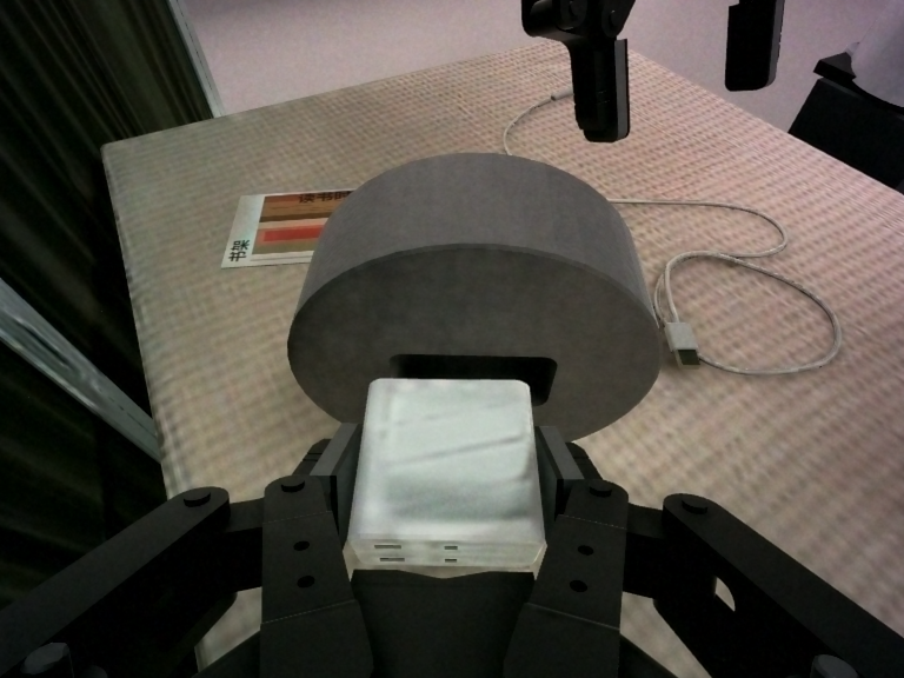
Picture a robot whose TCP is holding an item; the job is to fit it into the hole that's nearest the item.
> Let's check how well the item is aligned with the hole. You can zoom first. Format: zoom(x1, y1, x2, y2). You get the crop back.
zoom(270, 250, 620, 600)
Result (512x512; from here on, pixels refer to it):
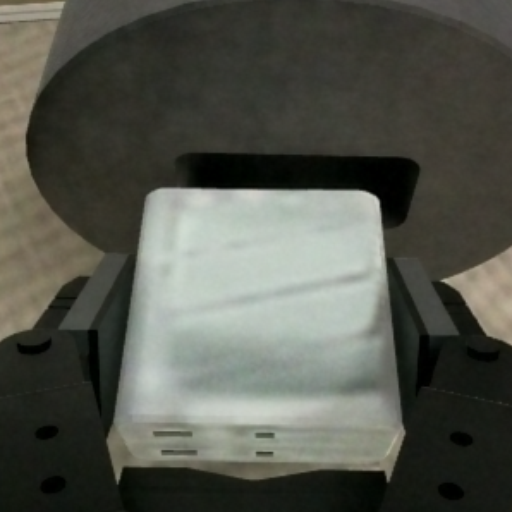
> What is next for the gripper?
Shift the item 0.8 cm right and 0.3 cm away from the camera. Then guide it straight in.
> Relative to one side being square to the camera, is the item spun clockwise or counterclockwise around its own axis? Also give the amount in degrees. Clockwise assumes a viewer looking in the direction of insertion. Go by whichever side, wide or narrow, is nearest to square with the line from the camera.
Counterclockwise, 0.7°
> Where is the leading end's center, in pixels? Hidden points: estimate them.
(262, 219)
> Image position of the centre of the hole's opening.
(295, 193)
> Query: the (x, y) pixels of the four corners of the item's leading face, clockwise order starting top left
(143, 184), (381, 187), (367, 249), (157, 247)
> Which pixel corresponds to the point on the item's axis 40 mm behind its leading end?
(259, 392)
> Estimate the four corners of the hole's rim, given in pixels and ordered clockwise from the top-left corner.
(170, 151), (424, 157), (403, 229), (185, 224)
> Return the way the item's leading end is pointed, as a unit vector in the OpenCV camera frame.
[0.01, -0.78, 0.63]
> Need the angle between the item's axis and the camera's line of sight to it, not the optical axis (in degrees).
58.3°
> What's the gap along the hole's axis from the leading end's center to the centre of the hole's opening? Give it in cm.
0.9 cm
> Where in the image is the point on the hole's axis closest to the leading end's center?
(294, 227)
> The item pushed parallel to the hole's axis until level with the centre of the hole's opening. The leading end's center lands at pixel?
(263, 185)
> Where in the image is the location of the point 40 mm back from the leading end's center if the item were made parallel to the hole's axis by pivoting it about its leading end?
(254, 394)
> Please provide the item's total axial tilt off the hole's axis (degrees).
1.9°
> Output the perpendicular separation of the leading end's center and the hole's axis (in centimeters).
0.8 cm
